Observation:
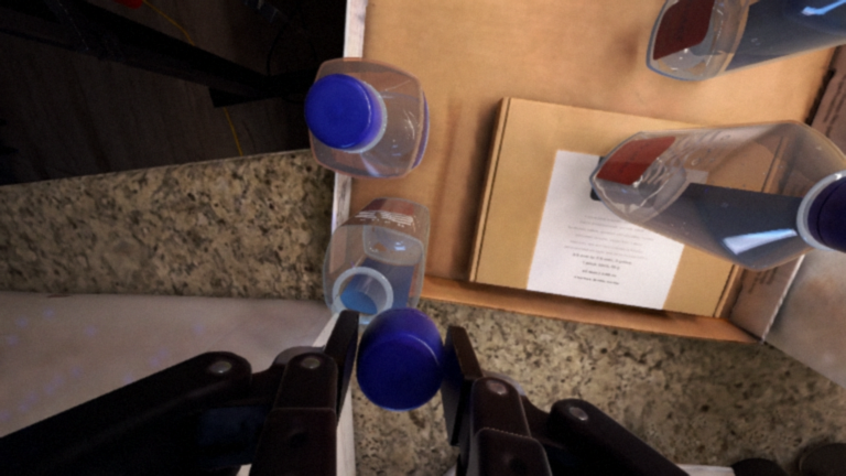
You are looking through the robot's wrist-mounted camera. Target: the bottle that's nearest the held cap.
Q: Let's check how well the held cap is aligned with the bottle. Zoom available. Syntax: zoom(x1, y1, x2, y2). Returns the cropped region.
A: zoom(260, 170, 520, 430)
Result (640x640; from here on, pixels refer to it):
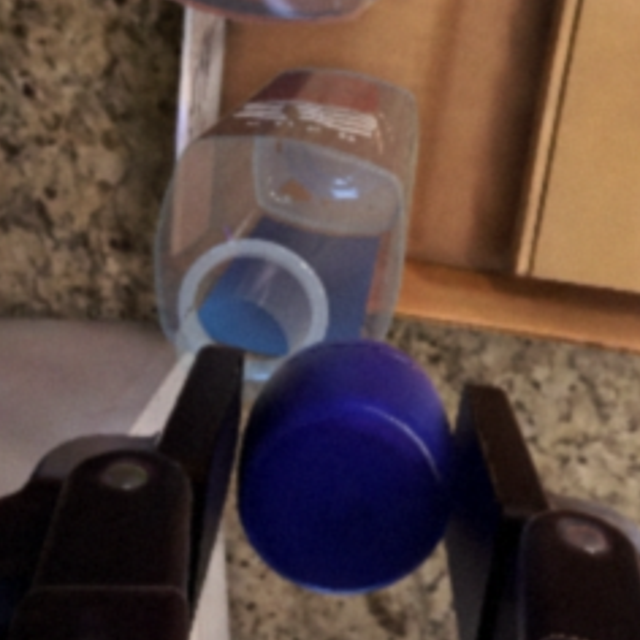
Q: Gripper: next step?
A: Swing the held cap's back end 3 degrees to the left and 6 degrees away from the viewer, pivoting on its leading end. Shift the held cap 24 mm to the left and 13 mm away from the viewer. Then guide it straight on.
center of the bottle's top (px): (231, 350)
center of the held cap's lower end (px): (349, 424)
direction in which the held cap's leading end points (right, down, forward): [-0.03, -0.19, 0.98]
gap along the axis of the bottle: 32 mm
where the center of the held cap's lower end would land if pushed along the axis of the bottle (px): (367, 332)
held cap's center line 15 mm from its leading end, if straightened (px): (338, 483)
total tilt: 6 degrees
